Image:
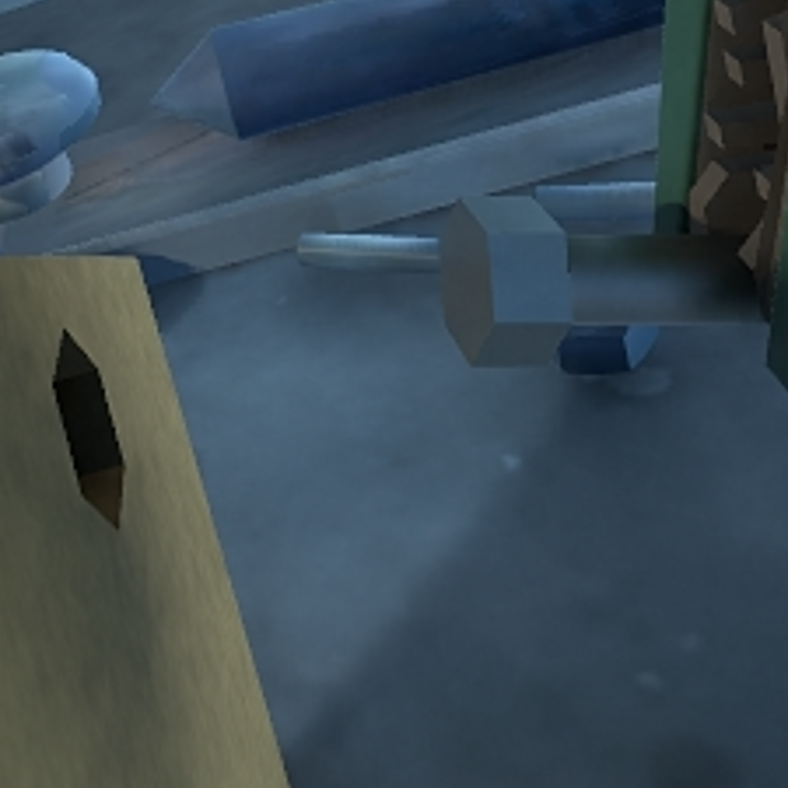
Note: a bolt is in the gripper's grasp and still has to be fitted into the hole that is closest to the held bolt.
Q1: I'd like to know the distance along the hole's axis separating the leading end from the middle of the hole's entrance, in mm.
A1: 25.7
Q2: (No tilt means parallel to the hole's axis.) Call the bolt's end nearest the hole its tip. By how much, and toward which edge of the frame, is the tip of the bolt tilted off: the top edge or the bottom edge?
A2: 14° toward the top edge
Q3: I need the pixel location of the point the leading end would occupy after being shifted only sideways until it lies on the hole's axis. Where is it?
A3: (483, 319)
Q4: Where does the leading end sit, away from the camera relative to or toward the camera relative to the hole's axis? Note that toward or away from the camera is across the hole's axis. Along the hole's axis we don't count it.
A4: away
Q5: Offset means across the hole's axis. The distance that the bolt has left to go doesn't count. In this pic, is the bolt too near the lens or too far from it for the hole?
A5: Too far
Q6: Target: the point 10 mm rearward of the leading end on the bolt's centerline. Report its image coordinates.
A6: (612, 279)
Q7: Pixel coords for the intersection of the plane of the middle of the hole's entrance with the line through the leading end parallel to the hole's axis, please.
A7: (105, 381)
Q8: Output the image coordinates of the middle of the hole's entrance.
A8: (90, 427)
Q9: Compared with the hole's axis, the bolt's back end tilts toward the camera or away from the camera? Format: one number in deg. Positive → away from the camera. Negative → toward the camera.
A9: 18
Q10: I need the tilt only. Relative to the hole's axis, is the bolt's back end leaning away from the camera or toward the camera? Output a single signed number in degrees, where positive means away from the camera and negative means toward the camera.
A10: 18
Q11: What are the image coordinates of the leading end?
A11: (464, 280)
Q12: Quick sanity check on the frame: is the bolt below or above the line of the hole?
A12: Above
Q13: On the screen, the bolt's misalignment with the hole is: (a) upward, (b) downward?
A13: (a) upward
